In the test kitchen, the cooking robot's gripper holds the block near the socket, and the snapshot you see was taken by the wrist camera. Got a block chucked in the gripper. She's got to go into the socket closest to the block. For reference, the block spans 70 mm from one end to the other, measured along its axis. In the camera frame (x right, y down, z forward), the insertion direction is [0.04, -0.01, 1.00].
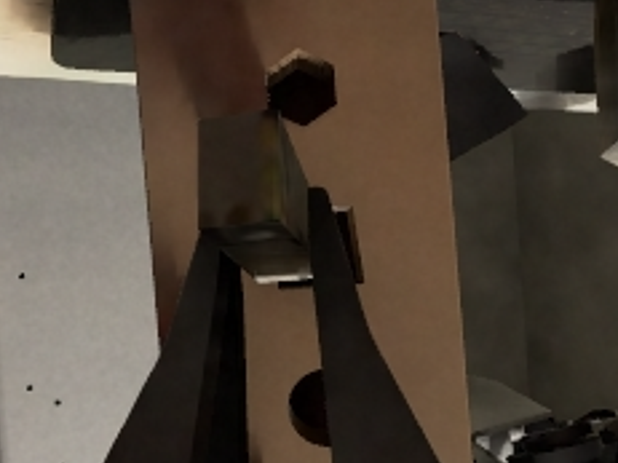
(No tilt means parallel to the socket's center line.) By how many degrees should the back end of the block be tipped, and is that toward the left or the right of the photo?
7°, toward the right.
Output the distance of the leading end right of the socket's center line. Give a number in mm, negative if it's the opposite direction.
-6.7
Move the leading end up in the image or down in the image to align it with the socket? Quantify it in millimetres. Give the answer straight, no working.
0.4 mm up
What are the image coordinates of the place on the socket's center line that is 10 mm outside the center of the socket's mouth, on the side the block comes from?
[315, 247]
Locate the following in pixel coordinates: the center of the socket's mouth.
[314, 248]
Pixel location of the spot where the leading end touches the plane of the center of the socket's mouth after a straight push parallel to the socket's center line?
[288, 249]
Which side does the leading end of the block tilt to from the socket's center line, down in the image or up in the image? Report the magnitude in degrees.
9 degrees down
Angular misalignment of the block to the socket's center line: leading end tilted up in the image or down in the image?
Down
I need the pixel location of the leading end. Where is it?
[288, 249]
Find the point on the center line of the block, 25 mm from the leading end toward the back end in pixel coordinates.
[274, 229]
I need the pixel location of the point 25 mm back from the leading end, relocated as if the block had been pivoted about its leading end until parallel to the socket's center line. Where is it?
[288, 246]
